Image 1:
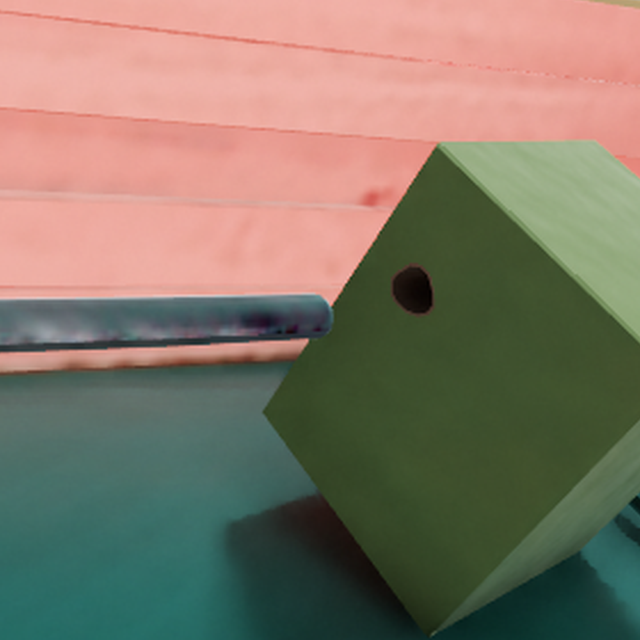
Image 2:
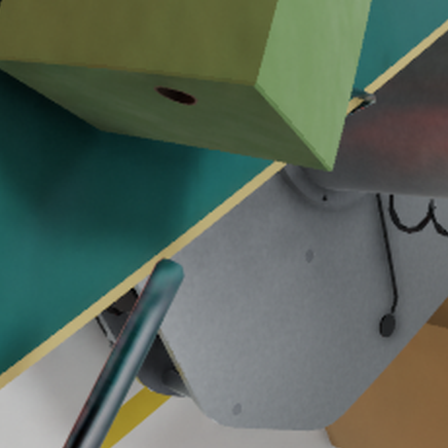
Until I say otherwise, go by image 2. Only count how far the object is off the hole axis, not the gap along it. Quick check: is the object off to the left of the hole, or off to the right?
It's off to the right.
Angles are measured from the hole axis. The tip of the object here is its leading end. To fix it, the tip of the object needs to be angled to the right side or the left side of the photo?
It needs to be angled to the left side.
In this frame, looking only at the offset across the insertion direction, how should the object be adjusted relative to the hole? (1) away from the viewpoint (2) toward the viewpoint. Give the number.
2
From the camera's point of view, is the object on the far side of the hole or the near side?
The far side
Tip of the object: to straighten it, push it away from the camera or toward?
Toward
